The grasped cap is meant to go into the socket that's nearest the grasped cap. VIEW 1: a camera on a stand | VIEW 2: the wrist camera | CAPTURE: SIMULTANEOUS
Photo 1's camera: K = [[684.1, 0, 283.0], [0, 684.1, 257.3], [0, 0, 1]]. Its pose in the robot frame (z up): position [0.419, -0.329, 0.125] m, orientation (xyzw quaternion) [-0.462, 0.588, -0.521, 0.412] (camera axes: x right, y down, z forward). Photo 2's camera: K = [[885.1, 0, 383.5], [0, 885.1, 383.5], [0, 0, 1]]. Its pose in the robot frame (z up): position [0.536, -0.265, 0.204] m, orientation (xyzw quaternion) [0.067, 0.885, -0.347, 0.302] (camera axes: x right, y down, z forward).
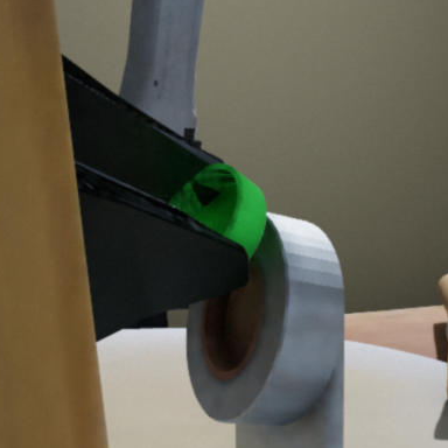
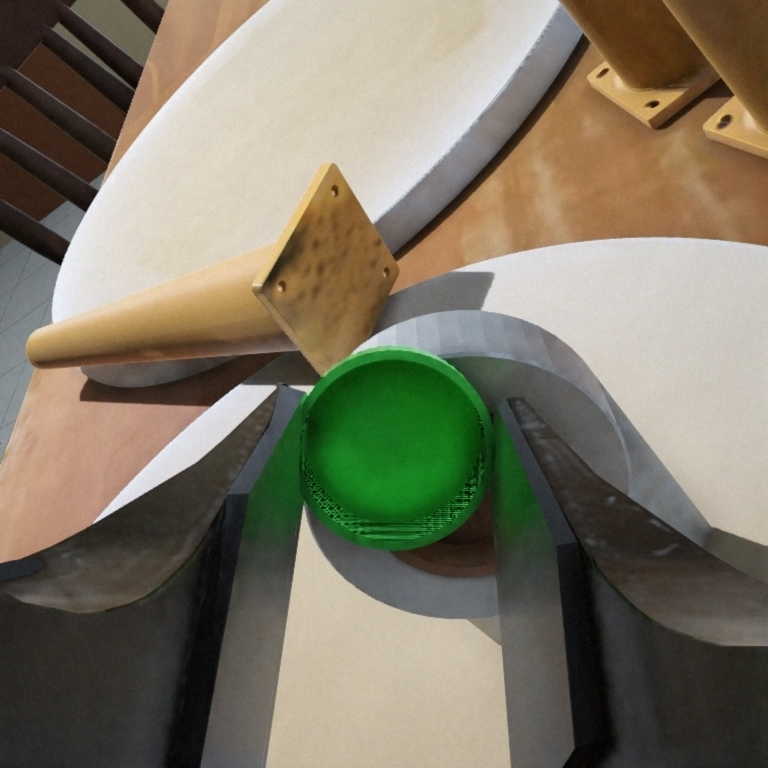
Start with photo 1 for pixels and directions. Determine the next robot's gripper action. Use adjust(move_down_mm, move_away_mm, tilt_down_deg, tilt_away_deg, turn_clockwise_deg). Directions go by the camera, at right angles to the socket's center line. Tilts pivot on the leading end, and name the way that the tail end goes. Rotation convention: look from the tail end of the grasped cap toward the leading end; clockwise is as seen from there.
adjust(22.4, 0.0, 15, 14, 0)
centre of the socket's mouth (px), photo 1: (230, 313)
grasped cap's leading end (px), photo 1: (226, 234)
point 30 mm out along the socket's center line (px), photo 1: (131, 299)
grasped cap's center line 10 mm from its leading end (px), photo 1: (202, 218)
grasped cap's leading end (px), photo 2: (392, 436)
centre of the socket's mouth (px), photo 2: (466, 499)
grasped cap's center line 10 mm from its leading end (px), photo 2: (393, 449)
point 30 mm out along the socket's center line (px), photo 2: (482, 611)
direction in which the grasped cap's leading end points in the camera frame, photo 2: [-0.01, -0.15, 0.99]
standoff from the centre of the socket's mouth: 5.4 mm
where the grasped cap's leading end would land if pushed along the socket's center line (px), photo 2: (392, 420)
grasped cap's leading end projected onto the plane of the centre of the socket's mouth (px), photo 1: (243, 237)
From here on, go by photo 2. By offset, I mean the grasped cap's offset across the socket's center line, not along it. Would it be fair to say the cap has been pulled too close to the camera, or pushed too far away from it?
pulled
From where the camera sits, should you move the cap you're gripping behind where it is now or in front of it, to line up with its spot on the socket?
Behind
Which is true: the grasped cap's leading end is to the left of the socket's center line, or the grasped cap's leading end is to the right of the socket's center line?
left
